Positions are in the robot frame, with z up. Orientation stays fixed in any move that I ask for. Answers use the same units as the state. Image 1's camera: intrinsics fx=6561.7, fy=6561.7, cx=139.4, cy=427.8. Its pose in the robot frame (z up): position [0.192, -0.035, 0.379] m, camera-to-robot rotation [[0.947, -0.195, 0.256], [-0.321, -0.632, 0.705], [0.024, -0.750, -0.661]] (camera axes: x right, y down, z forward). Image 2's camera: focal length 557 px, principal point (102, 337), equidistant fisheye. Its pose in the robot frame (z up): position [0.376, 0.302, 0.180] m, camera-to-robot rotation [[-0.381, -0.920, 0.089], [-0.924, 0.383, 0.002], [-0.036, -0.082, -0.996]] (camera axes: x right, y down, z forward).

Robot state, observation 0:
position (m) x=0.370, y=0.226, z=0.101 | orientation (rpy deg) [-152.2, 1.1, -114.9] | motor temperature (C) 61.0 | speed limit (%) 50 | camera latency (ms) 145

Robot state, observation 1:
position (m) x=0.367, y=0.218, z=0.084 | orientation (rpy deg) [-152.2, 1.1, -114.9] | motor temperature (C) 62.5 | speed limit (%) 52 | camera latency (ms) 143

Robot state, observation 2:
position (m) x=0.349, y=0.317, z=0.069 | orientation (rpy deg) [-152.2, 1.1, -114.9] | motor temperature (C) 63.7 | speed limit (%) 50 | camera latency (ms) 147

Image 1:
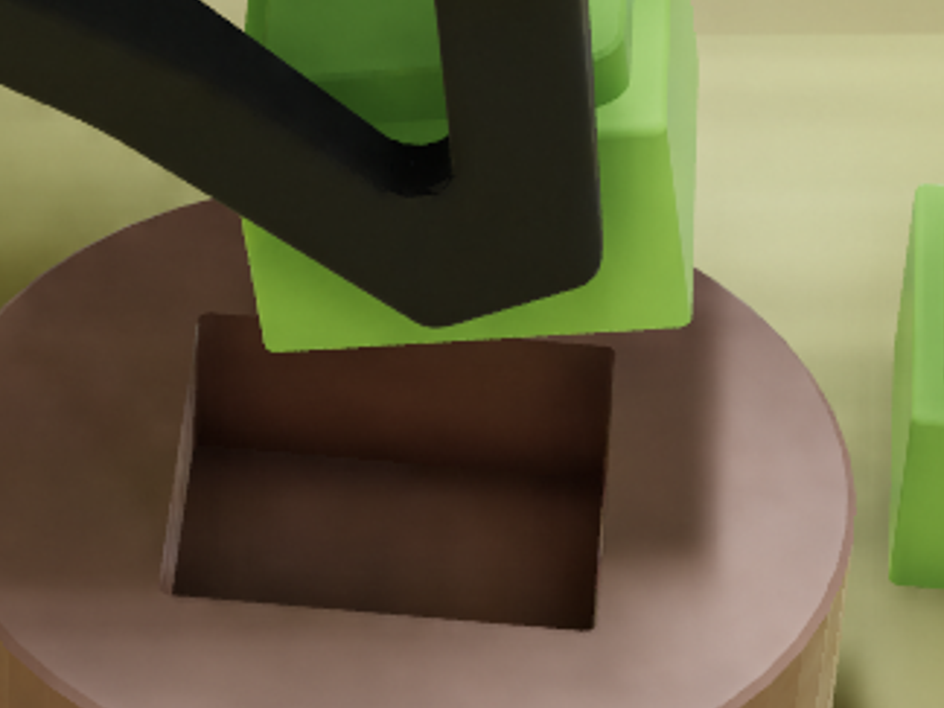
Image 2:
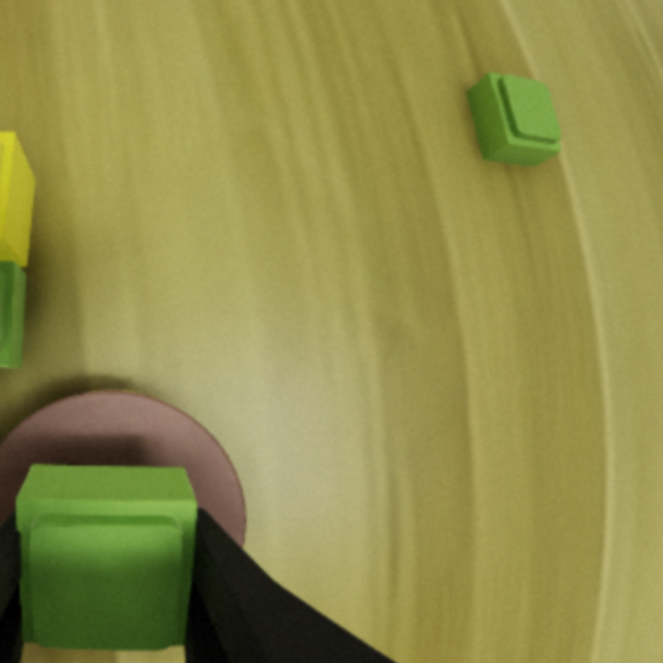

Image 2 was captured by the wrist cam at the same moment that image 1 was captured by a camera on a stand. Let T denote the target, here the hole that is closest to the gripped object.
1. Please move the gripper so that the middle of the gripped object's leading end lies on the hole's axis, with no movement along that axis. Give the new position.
x=0.344, y=0.319, z=0.069
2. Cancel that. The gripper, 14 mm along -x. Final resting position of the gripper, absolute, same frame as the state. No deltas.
x=0.335, y=0.317, z=0.069
